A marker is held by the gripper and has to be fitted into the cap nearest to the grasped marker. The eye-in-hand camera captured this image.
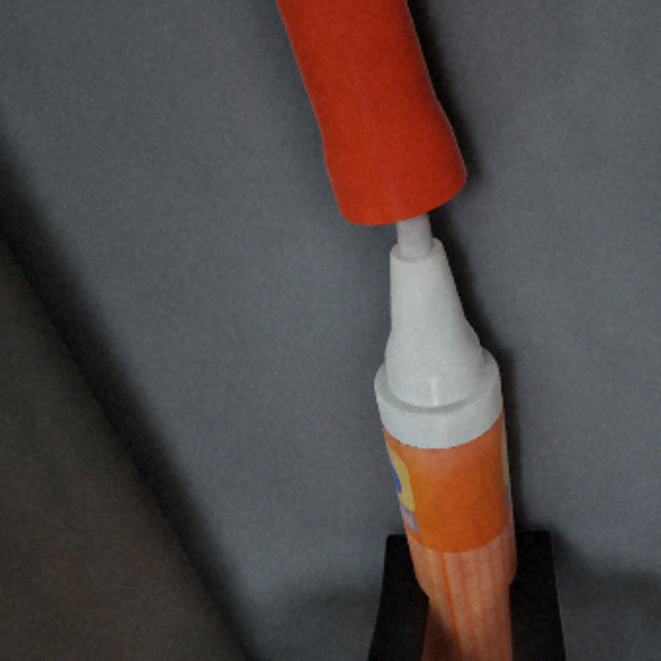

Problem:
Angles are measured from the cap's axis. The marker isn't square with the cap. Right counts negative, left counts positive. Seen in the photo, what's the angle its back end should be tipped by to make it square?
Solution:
-8°
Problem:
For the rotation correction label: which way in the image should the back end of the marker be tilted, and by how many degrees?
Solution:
Right, 8°
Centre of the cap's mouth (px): (402, 191)
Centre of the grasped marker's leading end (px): (410, 208)
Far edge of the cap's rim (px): (396, 169)
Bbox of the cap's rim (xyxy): [347, 163, 459, 221]
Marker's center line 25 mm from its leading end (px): (437, 384)
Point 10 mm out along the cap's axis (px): (427, 267)
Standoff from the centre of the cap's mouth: 2 mm
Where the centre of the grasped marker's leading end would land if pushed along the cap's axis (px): (404, 191)
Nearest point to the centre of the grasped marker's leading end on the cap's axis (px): (408, 208)
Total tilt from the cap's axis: 8°
